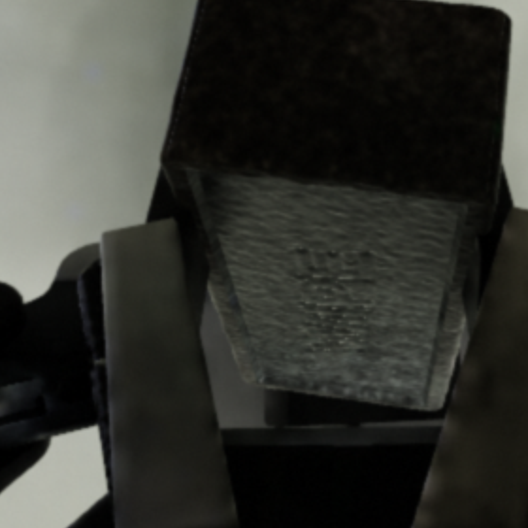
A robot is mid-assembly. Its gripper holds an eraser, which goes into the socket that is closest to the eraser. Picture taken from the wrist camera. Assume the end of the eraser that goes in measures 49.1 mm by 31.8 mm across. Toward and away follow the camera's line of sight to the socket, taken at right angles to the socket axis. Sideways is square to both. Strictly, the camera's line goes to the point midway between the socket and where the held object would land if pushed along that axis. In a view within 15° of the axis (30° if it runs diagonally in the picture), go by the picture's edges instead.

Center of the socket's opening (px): [361, 357]
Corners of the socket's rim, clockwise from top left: [266, 300], [456, 287], [464, 418], [263, 428]
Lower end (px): [350, 337]
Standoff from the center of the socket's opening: 18.5 mm
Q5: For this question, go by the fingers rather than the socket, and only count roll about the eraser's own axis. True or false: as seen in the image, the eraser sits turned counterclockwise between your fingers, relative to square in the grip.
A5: False
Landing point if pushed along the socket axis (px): [362, 357]
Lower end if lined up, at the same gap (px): [349, 337]
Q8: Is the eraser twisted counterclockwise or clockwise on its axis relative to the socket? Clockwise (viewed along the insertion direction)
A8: Clockwise
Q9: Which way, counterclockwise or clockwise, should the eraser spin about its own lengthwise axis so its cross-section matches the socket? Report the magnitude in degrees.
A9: Counterclockwise, 8.9°
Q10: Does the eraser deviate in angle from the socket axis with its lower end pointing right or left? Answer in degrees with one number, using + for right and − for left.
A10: -8.2
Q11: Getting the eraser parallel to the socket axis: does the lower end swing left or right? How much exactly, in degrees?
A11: Right, 8.2°
